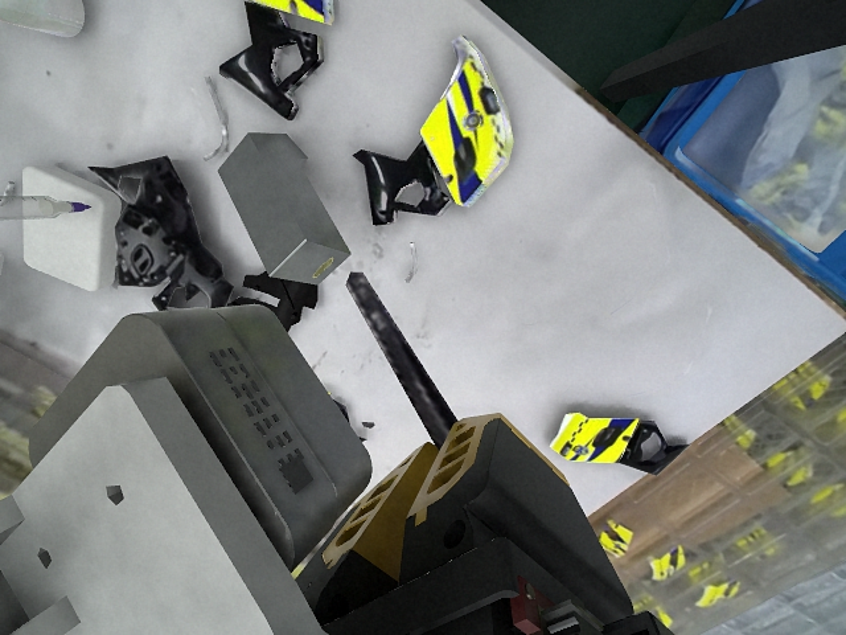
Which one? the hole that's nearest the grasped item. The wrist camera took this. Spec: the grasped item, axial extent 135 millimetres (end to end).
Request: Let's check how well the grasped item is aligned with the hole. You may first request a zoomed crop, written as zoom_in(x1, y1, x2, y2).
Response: zoom_in(270, 180, 420, 330)
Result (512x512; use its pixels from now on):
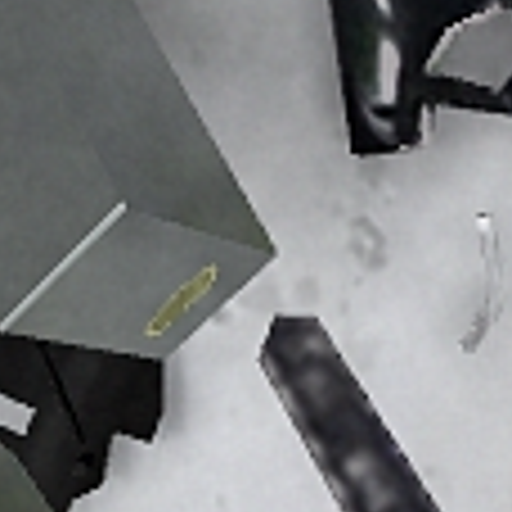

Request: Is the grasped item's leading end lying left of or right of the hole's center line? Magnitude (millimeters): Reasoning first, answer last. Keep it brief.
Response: Leading end at (272, 318), hole at (181, 300)
Gap along the axis ≈ 9.9 mm
Pushed straight in, it lands at (240, 260)
Its miss has a component of 70.7 px right
Scale that way ≈ 7.34 px/mm
Offset = 70.7 / 7.34 = 9.6 mm
So: Right, 9.6 mm

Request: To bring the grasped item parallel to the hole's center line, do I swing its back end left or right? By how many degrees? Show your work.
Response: Leading end at (272, 318)
20 mm back along its center line: (344, 437)
If it were straight, that would be at (340, 438)
The difference has a component of 4.6 px right
At about 7.68 px/mm, that's 4.6 / 7.68 = 0.6 mm
Its back end leans asin(0.6 / 20) = 2° that way, so its leading end points left
So: Left, 2°

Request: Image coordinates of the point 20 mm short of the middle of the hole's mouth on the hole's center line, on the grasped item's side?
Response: (245, 418)

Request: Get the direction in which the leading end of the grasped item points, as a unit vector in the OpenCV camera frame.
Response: [-0.52, -0.81, 0.28]

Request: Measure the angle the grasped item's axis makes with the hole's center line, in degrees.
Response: 2°
